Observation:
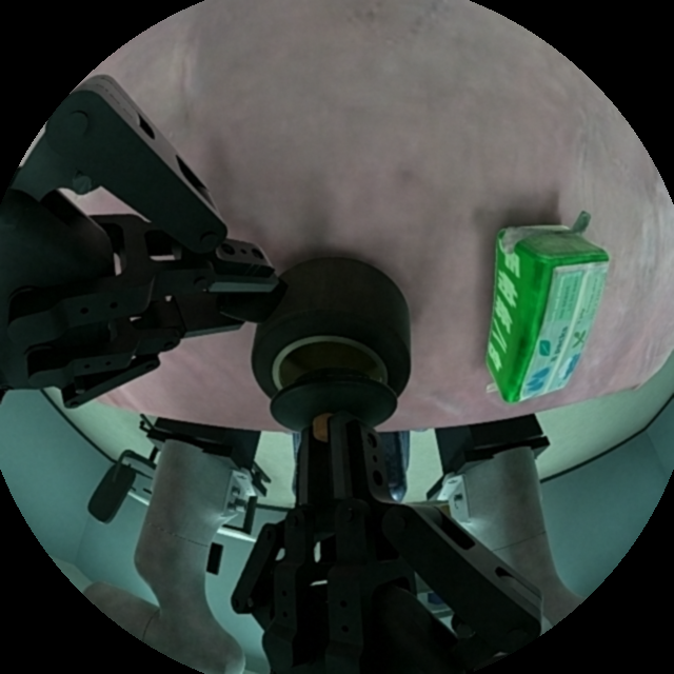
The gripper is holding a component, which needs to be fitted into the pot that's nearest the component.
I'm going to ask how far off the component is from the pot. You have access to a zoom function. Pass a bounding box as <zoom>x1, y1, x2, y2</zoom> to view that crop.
<zoom>240, 260, 450, 470</zoom>
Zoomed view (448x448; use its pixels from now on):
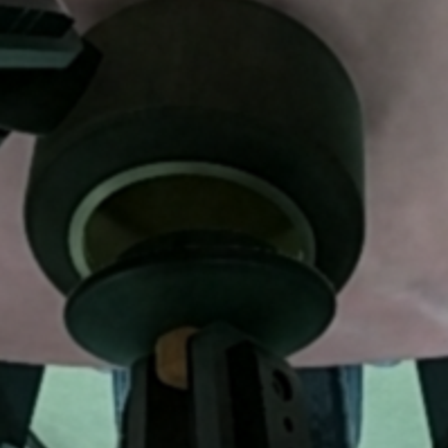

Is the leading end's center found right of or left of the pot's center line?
right

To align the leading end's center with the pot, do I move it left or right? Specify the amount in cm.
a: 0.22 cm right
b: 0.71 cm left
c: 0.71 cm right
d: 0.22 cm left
d

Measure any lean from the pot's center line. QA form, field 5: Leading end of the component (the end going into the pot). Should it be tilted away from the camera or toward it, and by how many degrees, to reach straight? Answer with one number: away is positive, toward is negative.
9°

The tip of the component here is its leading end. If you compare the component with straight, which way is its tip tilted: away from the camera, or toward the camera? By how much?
Toward the camera, 9 degrees

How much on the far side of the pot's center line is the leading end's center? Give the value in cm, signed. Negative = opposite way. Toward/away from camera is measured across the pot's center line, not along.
-0.03

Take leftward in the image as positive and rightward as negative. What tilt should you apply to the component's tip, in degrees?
-7°

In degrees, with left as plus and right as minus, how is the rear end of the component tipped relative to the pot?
-7°

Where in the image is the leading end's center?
(198, 279)

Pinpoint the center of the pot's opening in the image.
(190, 259)

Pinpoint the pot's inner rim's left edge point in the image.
(81, 248)

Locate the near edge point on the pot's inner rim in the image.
(197, 173)

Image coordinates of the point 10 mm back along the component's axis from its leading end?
(200, 317)

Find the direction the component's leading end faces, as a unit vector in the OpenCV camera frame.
[-0.06, -0.74, 0.67]

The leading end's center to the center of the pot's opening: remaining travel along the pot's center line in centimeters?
0.62 cm

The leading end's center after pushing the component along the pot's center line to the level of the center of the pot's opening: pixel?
(199, 259)

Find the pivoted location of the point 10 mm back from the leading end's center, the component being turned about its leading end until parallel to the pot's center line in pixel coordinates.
(195, 313)

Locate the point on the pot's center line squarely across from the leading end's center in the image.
(189, 279)
